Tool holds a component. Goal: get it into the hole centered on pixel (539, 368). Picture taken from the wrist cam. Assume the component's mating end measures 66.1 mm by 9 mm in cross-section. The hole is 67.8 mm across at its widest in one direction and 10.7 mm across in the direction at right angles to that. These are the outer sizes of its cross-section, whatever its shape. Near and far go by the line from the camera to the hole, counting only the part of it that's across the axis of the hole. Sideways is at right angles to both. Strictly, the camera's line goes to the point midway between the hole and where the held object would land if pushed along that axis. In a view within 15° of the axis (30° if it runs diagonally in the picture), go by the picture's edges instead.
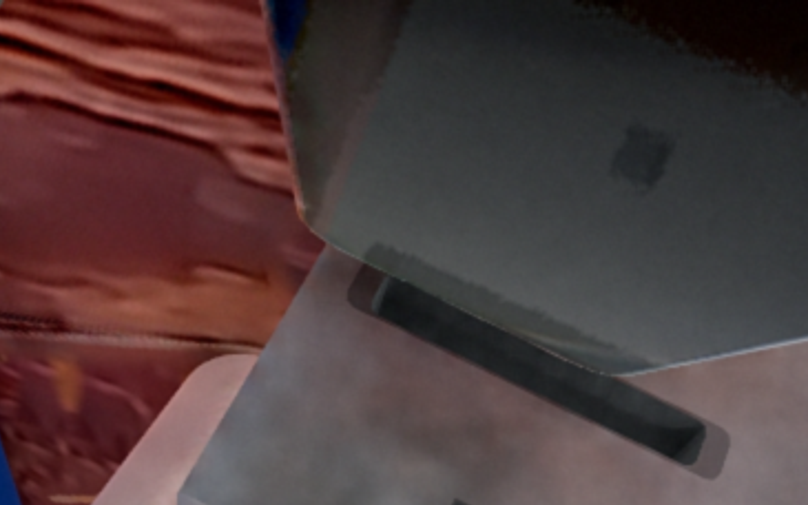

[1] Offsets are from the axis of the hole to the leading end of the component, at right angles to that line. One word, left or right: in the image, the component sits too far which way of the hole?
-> left
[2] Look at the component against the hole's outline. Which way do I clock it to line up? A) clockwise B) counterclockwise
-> A
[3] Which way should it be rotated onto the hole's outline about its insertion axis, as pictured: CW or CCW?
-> CW
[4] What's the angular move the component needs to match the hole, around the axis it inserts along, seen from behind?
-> 2 degrees clockwise
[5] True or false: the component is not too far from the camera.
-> False
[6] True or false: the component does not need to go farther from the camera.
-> True
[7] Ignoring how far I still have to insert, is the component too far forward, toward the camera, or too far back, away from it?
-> It's too far back.
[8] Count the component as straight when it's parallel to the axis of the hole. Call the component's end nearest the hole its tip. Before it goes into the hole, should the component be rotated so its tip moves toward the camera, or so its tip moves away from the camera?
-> It should be rotated so its tip moves toward the camera.
